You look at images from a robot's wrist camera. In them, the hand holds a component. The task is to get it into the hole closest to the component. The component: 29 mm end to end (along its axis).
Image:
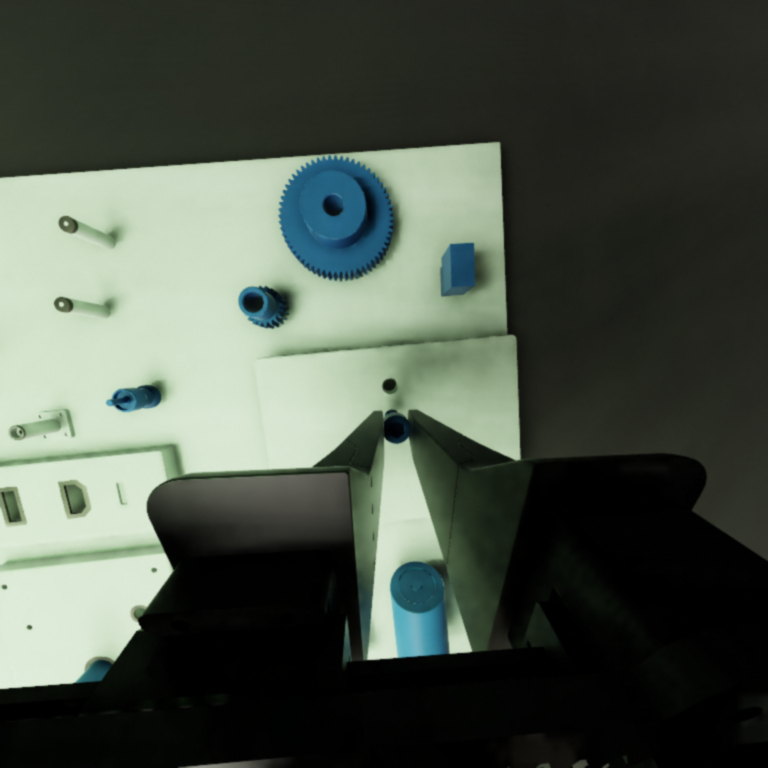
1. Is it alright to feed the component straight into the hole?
Not yet. Move the component 0.5 mm left and 16.3 mm toward the top of the picture. Then guide it straight in.
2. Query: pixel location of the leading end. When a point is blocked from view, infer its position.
(391, 416)
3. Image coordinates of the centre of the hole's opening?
(390, 386)
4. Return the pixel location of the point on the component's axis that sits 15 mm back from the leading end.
(393, 422)
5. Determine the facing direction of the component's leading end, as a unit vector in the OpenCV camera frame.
[-0.03, -0.07, 1.00]
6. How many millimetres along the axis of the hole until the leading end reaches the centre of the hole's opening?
Unclear from nearly end-on: roughly 0 to 10 mm. A side view would help.
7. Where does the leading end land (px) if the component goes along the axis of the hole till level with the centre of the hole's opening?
(391, 413)
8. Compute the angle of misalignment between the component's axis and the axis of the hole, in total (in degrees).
1.9
